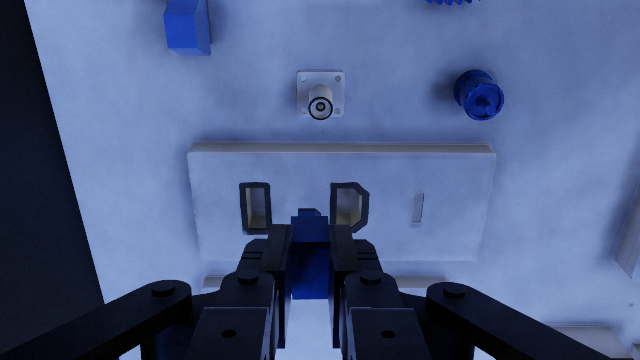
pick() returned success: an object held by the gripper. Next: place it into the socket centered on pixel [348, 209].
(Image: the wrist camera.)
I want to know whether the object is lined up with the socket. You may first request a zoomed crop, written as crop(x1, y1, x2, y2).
crop(220, 170, 380, 330)
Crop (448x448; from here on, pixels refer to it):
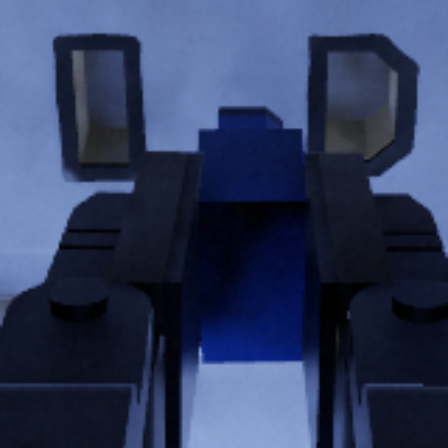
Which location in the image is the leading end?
[251, 164]
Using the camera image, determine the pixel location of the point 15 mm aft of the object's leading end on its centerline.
[251, 227]
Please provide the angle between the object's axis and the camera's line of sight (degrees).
29
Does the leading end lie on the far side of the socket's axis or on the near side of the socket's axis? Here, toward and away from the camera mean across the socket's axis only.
near side
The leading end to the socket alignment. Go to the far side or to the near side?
far side
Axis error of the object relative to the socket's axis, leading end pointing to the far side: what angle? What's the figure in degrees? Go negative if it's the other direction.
+5
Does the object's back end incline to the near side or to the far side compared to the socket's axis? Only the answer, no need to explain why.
near side
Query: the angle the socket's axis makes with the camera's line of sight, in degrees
32
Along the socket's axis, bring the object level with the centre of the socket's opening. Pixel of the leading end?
[254, 84]
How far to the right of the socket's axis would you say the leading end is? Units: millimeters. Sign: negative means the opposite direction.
-15
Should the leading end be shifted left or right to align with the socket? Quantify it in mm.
15 mm right
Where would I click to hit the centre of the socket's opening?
[360, 109]
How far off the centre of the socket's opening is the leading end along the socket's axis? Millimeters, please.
20 mm
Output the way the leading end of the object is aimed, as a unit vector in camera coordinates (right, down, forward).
[-0.02, -0.40, 0.92]
